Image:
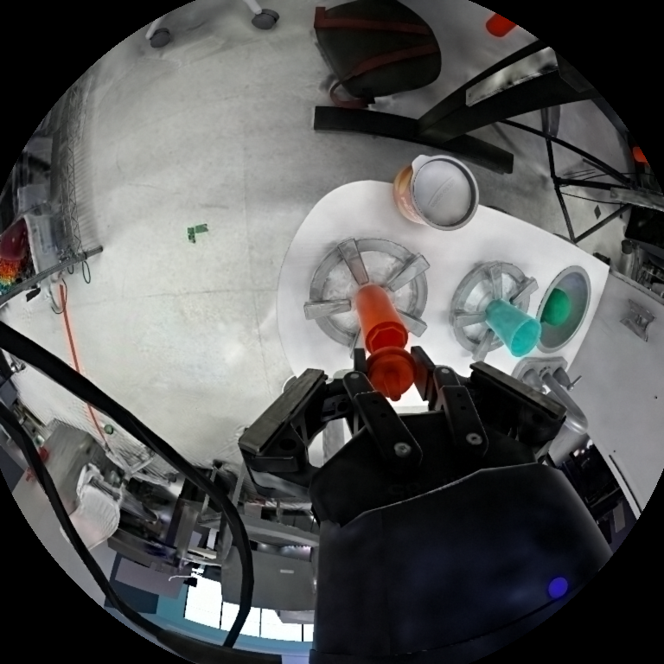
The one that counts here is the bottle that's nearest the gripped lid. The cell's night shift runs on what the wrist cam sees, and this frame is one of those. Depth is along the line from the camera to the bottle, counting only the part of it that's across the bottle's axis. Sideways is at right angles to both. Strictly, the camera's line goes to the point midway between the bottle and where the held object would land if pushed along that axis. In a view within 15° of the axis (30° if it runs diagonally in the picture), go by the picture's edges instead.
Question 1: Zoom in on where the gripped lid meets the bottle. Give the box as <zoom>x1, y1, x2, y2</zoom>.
<zoom>320, 300, 450, 430</zoom>
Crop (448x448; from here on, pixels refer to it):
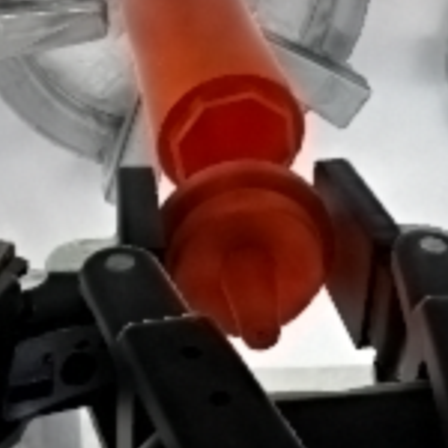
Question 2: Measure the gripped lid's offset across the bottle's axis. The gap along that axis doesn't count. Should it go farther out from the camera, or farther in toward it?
Farther out from the camera, 2.8 mm.
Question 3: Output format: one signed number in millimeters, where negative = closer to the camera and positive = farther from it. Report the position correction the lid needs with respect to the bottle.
2.8
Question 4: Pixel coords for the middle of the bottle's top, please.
[235, 149]
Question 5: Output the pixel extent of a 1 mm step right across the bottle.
4.5
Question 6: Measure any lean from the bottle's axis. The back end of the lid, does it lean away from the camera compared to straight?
No
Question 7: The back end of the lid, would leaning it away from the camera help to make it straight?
Yes
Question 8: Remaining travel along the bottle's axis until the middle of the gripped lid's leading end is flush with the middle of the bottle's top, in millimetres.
33.4 mm
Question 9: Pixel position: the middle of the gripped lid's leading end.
[240, 243]
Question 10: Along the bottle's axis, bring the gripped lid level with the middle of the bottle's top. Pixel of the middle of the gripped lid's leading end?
[207, 149]
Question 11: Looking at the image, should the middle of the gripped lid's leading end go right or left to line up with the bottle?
right
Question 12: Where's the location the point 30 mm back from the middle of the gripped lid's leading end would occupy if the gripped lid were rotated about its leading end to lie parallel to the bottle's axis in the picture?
[278, 356]
